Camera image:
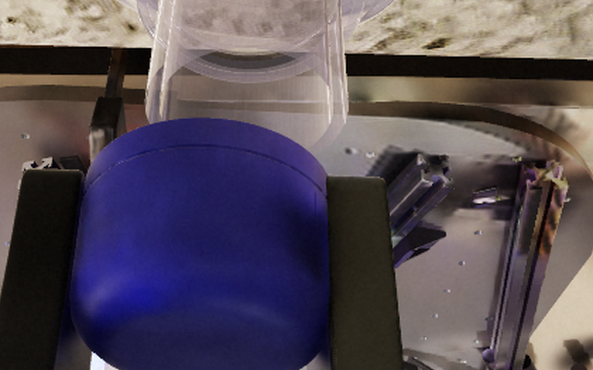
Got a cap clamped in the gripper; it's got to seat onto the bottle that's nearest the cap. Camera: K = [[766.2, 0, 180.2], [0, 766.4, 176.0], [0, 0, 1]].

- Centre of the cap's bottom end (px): (207, 197)
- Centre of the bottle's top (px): (245, 111)
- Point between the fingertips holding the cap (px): (207, 211)
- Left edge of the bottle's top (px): (144, 107)
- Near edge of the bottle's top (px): (251, 35)
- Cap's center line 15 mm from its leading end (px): (201, 305)
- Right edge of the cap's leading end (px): (331, 203)
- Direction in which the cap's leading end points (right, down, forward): [0.07, -0.80, 0.60]
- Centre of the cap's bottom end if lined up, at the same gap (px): (243, 169)
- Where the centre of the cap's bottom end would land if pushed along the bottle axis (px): (211, 141)
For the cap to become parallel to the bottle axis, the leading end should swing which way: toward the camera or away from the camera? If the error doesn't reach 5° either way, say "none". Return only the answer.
none
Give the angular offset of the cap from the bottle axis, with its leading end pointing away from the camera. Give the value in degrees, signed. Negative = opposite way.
0
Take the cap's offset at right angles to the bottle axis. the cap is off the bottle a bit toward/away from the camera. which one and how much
away, 6 mm
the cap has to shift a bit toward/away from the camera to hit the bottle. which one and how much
toward, 6 mm
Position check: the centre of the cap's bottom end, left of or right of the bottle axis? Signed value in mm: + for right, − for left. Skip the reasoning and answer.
-4
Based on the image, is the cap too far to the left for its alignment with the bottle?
Yes
